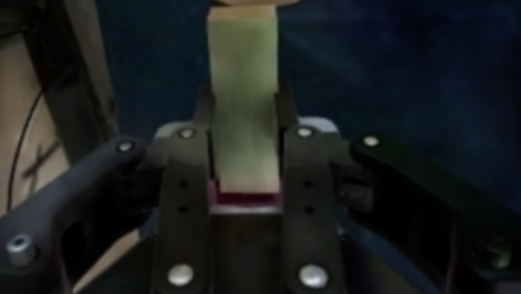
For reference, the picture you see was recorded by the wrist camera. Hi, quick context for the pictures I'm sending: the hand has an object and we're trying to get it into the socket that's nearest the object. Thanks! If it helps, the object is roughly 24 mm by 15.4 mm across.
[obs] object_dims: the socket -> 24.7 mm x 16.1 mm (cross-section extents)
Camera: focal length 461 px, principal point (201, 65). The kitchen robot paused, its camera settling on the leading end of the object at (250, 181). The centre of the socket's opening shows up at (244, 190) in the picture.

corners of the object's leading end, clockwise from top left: (223, 170), (278, 170), (279, 193), (220, 193)
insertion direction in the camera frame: [0.08, 0.91, 0.42]
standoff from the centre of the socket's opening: 2 mm
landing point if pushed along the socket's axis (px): (250, 185)
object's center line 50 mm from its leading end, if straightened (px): (245, 76)
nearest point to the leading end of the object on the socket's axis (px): (243, 185)

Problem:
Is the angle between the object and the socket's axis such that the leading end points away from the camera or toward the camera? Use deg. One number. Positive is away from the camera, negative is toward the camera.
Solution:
0

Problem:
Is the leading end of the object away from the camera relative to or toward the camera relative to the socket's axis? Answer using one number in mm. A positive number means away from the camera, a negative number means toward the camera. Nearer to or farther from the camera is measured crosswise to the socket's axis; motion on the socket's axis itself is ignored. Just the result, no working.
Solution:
+3

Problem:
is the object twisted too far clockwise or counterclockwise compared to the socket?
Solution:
clockwise

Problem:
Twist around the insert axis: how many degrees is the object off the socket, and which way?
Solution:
5°, clockwise
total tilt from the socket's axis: 0°
